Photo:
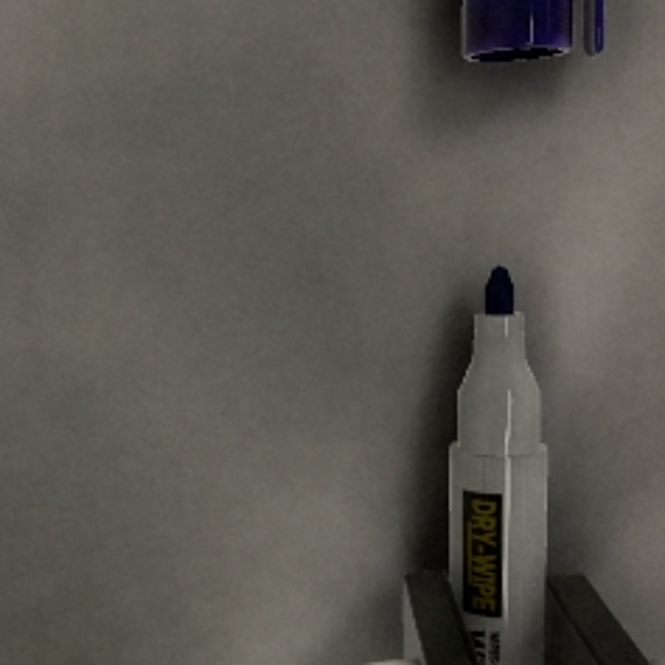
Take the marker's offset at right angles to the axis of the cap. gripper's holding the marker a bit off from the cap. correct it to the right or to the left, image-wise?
to the right
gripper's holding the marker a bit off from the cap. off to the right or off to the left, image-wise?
to the left
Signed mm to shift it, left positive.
-2 mm
